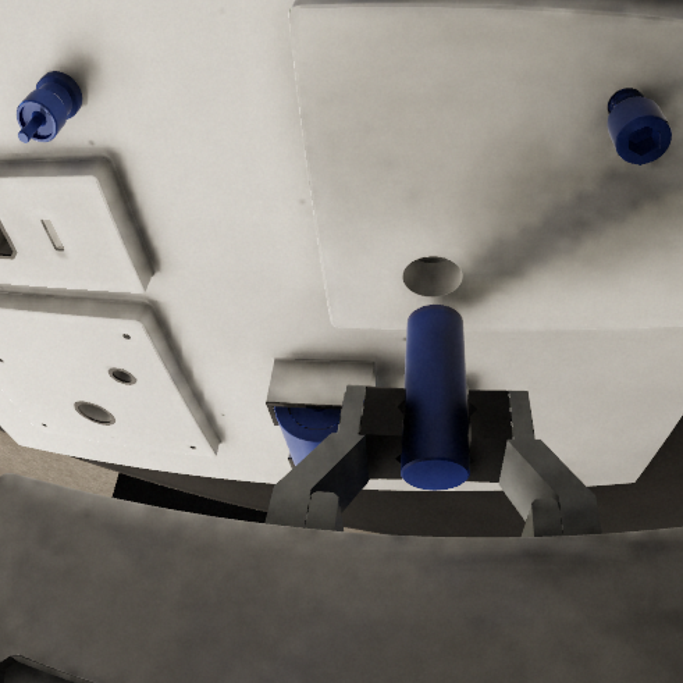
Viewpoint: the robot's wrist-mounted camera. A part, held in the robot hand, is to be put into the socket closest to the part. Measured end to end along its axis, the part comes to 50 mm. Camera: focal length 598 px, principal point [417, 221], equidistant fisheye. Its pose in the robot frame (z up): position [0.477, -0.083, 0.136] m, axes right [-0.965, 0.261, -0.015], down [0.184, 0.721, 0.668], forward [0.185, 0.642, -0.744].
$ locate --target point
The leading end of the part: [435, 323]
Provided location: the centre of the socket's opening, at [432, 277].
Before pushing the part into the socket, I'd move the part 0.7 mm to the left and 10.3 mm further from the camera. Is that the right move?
No. That move goes the wrong way. Tilt the part's back end 5 degrees further from the camera, pivoting on its leading end. Shift the part 0.7 mm to the left and 10.3 mm nearer to the camera. Then guide it straight in.

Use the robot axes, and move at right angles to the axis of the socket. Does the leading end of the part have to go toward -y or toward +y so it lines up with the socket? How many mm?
-y, 10.1 mm

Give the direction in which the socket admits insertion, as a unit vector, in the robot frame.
[0.00, 0.00, -1.00]

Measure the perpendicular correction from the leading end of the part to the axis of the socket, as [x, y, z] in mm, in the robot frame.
[-1.8, -10.1, 0.0]

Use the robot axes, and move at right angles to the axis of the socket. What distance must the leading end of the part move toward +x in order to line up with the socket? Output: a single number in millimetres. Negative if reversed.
-1.8

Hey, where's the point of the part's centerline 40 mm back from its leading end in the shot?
[435, 441]

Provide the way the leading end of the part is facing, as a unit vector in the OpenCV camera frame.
[0.02, -0.60, 0.80]

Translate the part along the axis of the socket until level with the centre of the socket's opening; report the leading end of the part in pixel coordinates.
[435, 301]

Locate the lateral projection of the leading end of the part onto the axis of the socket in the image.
[432, 299]

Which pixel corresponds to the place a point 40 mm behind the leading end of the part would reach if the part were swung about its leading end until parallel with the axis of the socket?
[435, 447]
